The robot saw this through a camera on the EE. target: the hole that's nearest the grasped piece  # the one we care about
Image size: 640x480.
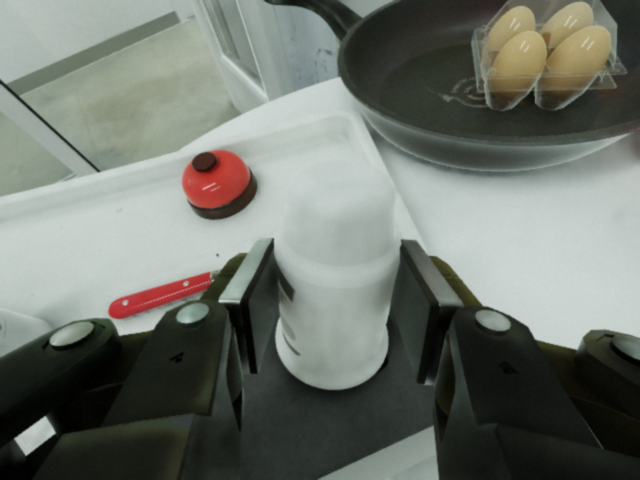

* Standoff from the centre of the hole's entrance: 2.6 mm
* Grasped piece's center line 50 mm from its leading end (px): (337, 235)
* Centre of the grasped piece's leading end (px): (331, 332)
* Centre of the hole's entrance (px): (340, 328)
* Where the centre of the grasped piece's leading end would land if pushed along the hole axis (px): (331, 336)
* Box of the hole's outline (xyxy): [286, 289, 395, 382]
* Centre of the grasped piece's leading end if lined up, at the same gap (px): (341, 324)
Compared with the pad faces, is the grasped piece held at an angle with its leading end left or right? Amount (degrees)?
Left, 1 degree
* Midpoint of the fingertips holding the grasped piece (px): (335, 265)
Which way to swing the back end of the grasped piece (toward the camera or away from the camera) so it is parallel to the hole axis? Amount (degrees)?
0 degrees
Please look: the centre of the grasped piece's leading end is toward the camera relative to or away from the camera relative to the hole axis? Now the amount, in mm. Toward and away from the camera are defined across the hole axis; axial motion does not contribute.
Toward, 4.3 mm
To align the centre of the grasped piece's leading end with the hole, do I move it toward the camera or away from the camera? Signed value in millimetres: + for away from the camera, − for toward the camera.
+4.3
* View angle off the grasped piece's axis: 35 degrees
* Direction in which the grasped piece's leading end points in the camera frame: [-0.01, 0.80, 0.60]
